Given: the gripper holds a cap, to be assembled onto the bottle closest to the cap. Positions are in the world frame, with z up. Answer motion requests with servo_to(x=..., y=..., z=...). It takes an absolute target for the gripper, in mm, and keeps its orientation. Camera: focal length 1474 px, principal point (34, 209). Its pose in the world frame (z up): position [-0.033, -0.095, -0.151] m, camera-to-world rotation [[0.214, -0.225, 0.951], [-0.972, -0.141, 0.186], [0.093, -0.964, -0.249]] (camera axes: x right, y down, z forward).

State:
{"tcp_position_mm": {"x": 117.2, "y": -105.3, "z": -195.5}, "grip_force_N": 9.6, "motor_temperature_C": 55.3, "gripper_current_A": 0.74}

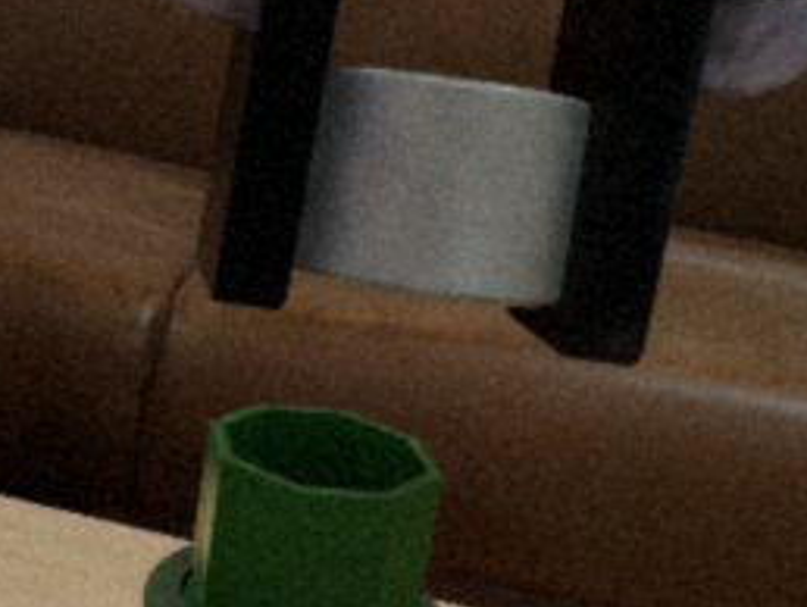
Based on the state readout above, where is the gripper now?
{"x": 117.2, "y": -105.3, "z": -195.5}

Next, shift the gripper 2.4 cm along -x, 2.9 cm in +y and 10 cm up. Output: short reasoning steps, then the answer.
Now at {"x": 117.2, "y": -105.3, "z": -195.5}
Move by {"x": -24.0, "y": 29.0, "z": 100.0}
x: 117.2 - 24.0 = 93.2
y: -105.3 + 29.0 = -76.3
z: -195.5 + 100.0 = -95.5
Answer: servo_to(x=93.2, y=-76.3, z=-95.5)
